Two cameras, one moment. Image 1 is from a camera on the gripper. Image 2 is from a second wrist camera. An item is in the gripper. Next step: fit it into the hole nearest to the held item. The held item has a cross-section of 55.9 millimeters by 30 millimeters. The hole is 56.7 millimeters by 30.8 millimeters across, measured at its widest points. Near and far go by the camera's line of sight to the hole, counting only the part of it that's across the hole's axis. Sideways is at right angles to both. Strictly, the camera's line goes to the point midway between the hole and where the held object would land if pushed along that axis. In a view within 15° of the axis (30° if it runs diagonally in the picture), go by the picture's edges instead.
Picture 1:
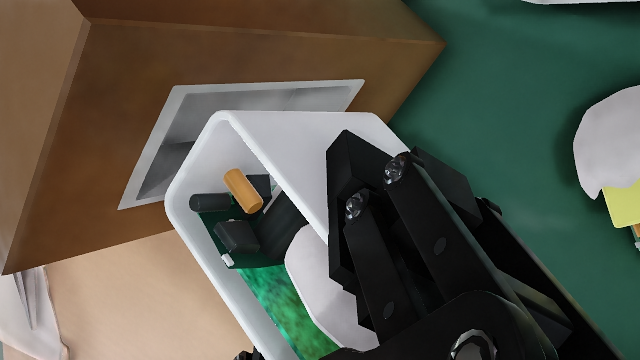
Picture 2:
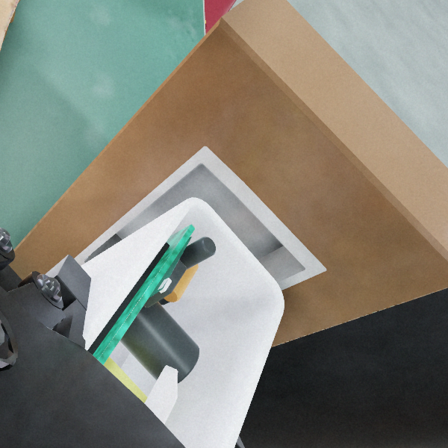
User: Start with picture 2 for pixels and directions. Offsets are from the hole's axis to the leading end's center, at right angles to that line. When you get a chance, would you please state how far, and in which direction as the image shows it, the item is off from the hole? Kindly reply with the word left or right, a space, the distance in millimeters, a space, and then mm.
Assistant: left 0.8 mm

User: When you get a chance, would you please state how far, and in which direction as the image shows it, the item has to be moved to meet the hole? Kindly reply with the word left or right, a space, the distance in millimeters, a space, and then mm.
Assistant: right 0.8 mm

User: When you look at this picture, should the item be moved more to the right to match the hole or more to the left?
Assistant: right

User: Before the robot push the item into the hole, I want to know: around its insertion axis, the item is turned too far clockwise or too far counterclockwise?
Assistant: Too far clockwise

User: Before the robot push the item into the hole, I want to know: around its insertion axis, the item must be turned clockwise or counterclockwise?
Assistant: Counterclockwise

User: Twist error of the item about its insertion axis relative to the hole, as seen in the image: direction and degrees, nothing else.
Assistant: clockwise 4.3°

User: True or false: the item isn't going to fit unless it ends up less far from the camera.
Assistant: True

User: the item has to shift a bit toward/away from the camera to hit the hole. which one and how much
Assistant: toward, 3.1 mm
